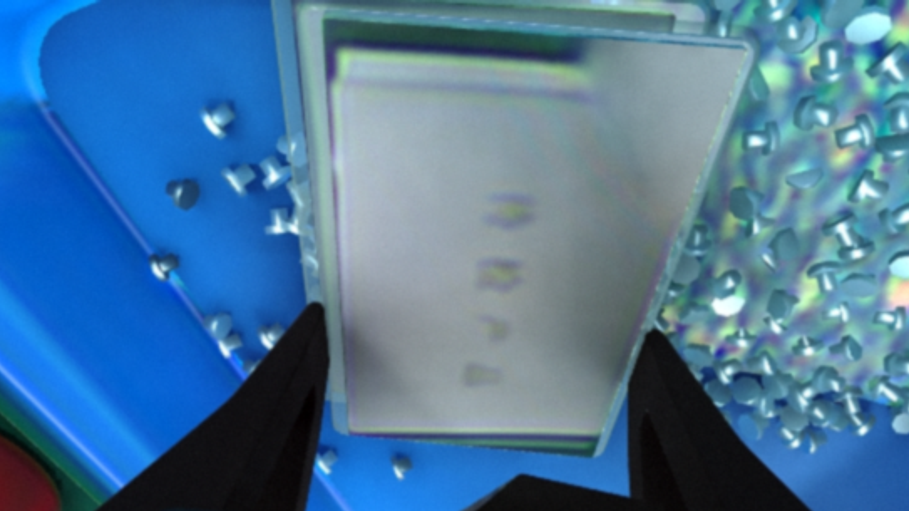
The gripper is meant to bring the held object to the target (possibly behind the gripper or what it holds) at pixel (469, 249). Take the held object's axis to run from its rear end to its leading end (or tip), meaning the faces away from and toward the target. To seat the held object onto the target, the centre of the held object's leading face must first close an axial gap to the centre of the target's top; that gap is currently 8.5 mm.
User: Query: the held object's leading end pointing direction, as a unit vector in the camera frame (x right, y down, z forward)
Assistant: [0.09, -0.74, 0.67]

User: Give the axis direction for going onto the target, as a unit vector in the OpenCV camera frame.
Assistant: [0.11, -0.67, 0.73]

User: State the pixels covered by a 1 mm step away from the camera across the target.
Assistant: 4.3

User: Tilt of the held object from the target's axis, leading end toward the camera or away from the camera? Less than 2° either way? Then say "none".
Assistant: toward

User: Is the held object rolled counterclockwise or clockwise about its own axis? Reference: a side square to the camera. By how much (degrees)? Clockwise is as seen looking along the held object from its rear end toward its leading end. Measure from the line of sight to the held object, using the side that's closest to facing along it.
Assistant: clockwise, 4°

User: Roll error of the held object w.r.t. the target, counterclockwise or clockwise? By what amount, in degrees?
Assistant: clockwise, 2°

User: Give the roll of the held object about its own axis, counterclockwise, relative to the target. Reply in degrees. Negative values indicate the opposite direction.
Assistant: -2

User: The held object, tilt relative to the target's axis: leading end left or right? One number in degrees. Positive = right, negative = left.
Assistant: -1

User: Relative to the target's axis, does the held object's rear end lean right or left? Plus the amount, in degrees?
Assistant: right, 1°
